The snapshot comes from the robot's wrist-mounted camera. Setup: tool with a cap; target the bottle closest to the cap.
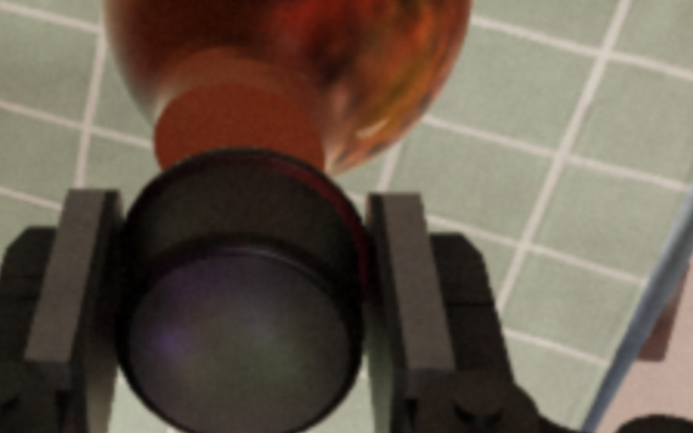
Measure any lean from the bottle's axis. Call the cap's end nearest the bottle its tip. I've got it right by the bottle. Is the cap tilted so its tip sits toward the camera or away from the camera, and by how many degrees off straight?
Tip away from the camera, 14.4°
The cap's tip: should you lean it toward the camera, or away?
toward
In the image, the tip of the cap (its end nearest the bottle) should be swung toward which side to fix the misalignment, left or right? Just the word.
right
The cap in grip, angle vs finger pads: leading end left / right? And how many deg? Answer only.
Right, 1.1 degrees
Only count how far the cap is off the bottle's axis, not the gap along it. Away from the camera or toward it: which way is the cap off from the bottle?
toward
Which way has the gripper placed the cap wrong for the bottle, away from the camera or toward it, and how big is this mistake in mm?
Toward the camera, 4 mm.
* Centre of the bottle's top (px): (238, 153)
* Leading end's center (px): (244, 257)
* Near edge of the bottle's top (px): (255, 86)
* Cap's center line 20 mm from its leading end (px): (237, 345)
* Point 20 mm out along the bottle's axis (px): (211, 246)
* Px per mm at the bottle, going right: 6.7
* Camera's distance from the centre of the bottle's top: 21.0 cm
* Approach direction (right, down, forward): [0.22, -0.56, 0.80]
